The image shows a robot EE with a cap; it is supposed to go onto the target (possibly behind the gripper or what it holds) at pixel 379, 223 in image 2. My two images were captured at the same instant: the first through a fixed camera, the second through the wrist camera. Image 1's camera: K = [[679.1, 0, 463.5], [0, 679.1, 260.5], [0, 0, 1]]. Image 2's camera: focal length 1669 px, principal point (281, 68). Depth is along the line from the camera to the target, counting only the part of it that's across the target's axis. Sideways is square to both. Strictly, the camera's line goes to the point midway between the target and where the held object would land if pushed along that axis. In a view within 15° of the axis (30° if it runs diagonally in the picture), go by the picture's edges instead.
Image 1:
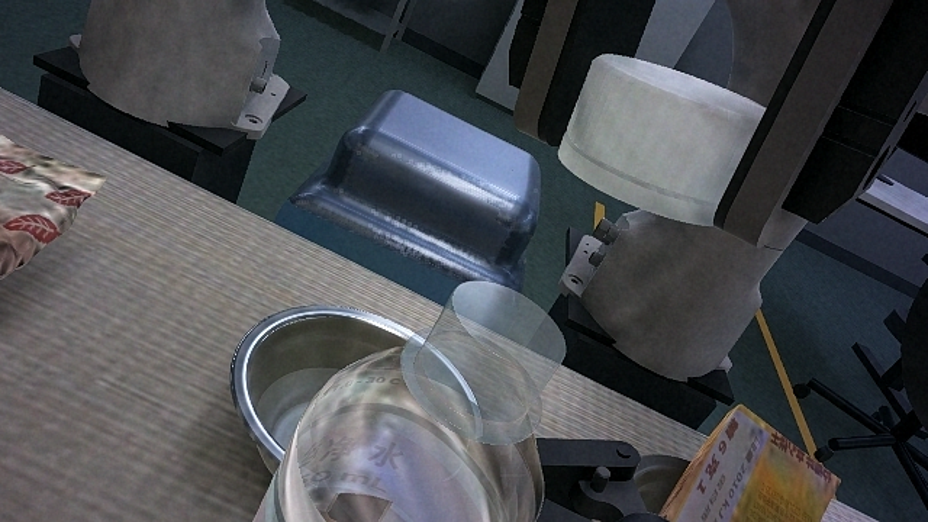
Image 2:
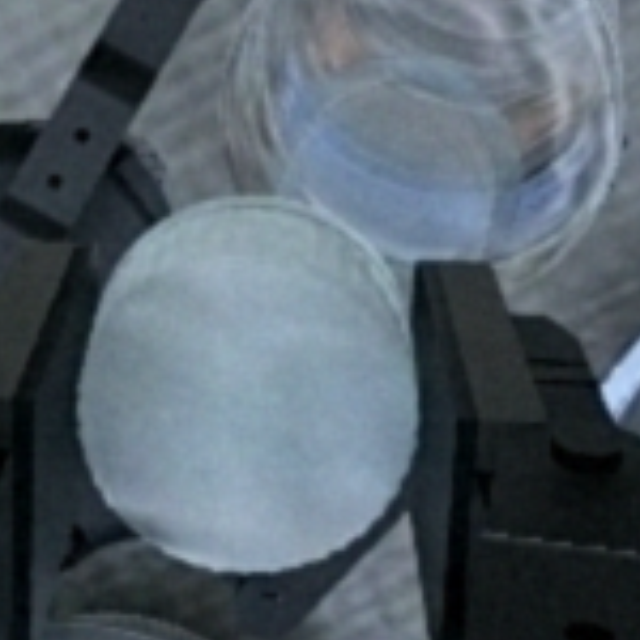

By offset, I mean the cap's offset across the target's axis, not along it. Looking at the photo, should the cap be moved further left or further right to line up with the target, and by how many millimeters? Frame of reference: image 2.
Further right, 7.4 mm
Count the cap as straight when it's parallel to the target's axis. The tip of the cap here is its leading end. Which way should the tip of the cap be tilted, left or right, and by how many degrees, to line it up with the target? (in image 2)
Right, 7 degrees
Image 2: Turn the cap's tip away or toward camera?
toward
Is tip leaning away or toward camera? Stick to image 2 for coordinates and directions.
away
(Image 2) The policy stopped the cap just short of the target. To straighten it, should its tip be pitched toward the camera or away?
Its tip should be pitched toward the camera.
